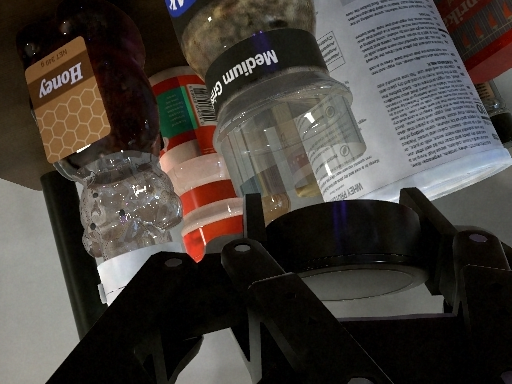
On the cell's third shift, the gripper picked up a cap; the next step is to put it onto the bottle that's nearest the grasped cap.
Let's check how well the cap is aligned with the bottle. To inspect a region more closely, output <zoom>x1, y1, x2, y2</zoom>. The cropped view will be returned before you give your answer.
<zoom>180, 40, 470, 330</zoom>
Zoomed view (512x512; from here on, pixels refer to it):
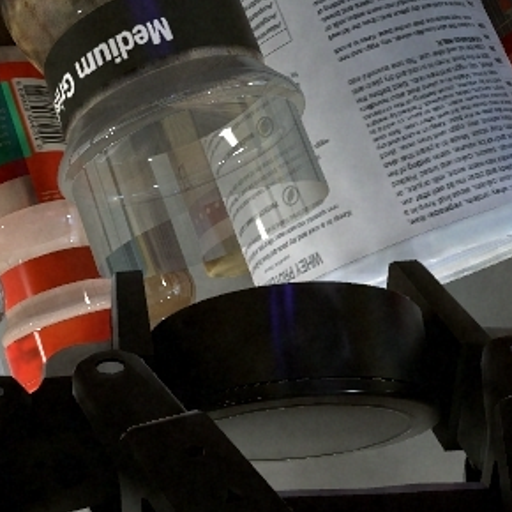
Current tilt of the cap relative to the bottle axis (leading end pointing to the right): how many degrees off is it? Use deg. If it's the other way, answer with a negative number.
13
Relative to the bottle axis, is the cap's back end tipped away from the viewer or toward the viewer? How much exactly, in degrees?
16° toward
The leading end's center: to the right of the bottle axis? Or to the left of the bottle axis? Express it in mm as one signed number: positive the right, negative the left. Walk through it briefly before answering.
Leading end at (280, 336), bottle at (184, 156)
Gap along the axis ≈ 40.1 mm
Pushed straight on, it lands at (210, 150)
Its miss has a component of 26.4 px to the right
Scale that way ≈ 4.97 px/mm
Offset = 26.4 / 4.97 = 5.3 mm
Answer: 5.3
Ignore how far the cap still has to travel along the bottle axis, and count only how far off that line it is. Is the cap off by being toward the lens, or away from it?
Away from the lens, 2.3 mm.
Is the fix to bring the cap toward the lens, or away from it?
Toward the lens, 2.3 mm.
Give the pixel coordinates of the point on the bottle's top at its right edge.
(308, 108)
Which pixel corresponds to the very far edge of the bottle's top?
(198, 189)
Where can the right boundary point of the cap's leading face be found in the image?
(421, 317)
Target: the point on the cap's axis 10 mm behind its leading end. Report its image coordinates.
(287, 386)
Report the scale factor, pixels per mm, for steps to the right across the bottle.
5.0
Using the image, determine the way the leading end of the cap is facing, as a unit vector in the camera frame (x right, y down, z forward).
[-0.04, -0.90, 0.43]
